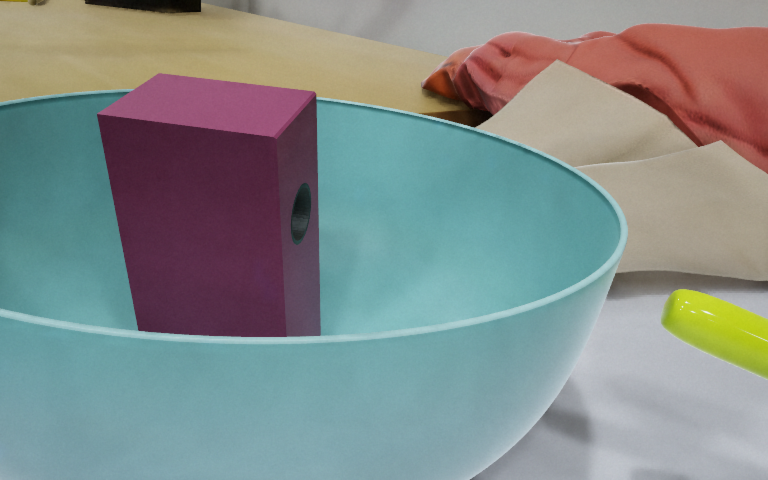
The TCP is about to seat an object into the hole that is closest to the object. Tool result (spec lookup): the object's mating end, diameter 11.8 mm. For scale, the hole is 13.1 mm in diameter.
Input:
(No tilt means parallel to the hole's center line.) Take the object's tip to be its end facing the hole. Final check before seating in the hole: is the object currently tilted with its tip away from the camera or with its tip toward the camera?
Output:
It is tilted with its tip 3° toward the camera.
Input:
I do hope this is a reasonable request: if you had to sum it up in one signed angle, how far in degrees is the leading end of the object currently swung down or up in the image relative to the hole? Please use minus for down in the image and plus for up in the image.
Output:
+15°
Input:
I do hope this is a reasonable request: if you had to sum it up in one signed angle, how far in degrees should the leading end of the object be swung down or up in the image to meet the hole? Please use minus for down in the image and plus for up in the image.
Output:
-15°
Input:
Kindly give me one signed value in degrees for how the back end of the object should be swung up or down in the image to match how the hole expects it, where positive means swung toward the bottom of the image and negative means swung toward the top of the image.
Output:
-15°
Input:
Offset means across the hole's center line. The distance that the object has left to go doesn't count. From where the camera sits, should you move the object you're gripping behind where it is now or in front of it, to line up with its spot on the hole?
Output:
Behind
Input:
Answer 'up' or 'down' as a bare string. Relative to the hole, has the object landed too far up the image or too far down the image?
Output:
down
